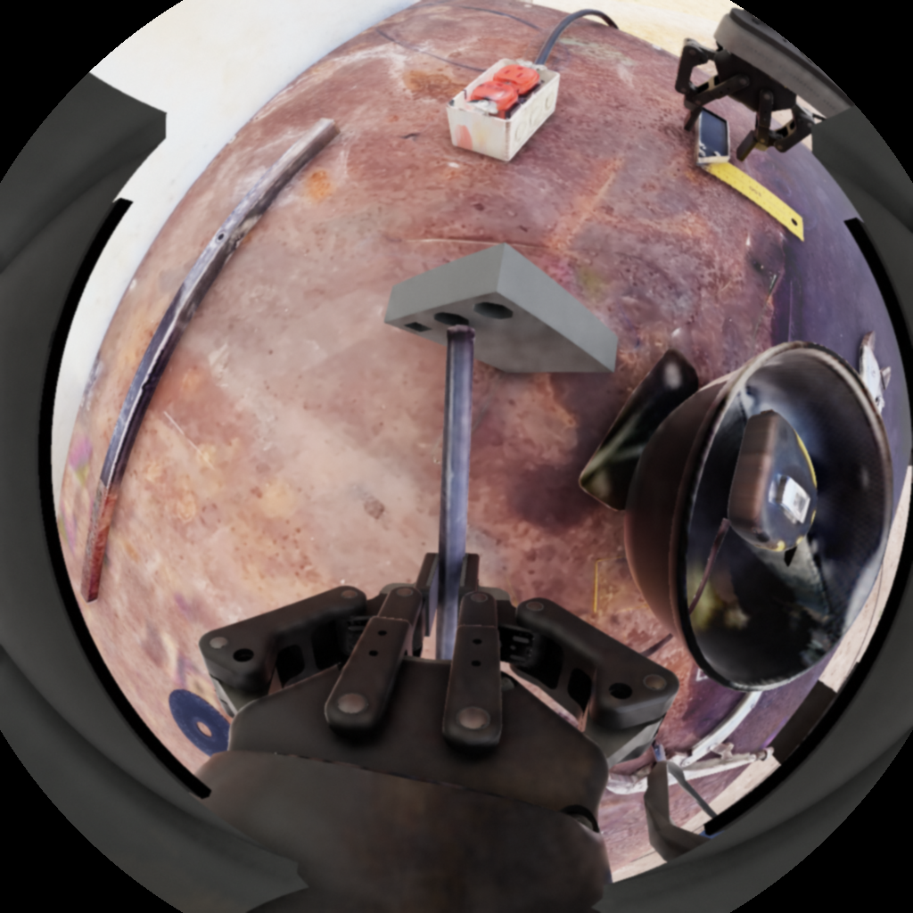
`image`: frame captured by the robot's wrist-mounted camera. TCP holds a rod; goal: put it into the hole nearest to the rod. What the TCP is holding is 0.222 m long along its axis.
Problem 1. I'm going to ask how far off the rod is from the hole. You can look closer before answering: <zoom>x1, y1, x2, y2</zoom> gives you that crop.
<zoom>370, 260, 540, 430</zoom>
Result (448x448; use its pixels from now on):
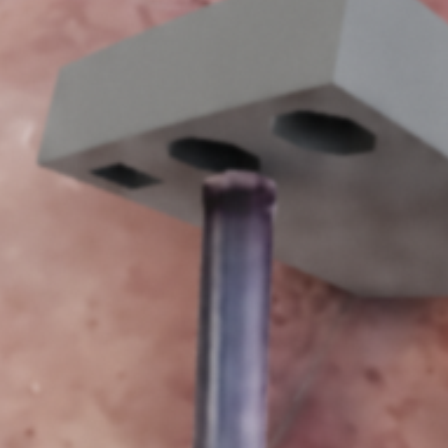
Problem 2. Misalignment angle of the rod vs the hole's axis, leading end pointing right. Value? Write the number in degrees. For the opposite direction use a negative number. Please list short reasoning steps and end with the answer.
Leading end at [240, 178]
30 mm back along its center line: [233, 353]
If it were straight, that would be at [207, 351]
The difference has a component of 25.8 px right
At about 6.13 px/mm, that's 25.8 / 6.13 = 4.2 mm
Its tail end leans asin(4.2 / 30) = 8° that way, so its leading end points left
Answer: -8
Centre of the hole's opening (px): [213, 156]
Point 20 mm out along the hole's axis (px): [191, 268]
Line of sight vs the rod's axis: 71 degrees
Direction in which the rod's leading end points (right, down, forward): [0.04, -1.00, -0.02]
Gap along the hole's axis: 2.9 mm
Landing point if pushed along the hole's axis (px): [243, 163]
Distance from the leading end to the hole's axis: 5.1 mm
